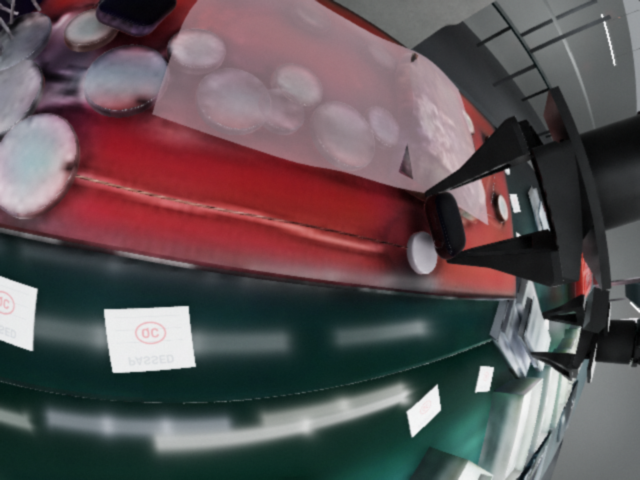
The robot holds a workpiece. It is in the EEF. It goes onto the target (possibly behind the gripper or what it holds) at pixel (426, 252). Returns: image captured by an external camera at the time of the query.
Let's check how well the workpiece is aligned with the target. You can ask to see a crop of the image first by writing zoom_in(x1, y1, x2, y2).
zoom_in(370, 170, 510, 310)
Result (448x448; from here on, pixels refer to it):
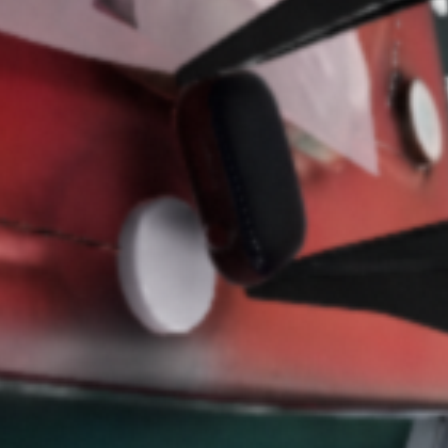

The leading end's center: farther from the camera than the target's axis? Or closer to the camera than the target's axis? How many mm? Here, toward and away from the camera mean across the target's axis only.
Farther, 6.2 mm

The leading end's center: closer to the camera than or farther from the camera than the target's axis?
Farther

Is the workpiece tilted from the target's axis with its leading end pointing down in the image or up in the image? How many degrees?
Down, 1°

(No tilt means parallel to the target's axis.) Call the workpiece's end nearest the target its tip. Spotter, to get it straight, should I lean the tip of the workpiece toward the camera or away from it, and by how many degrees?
Away from the camera, 7°

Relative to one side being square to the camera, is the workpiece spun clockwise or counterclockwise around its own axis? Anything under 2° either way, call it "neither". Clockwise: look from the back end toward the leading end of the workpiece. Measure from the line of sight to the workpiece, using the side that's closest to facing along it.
Counterclockwise

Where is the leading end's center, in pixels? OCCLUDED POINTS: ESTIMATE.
(220, 179)

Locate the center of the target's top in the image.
(179, 262)

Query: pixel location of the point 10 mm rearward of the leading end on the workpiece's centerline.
(261, 170)

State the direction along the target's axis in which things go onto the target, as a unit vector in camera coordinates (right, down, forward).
[-0.53, 0.15, 0.83]

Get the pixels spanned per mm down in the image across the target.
4.6

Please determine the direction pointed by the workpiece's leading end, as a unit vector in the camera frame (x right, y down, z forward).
[-0.63, 0.18, 0.76]

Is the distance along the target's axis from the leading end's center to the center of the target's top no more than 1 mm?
No

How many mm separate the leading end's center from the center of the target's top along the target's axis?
10.8 mm

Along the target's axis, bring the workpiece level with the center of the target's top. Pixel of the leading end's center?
(181, 189)

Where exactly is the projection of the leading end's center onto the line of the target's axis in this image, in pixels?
(219, 256)
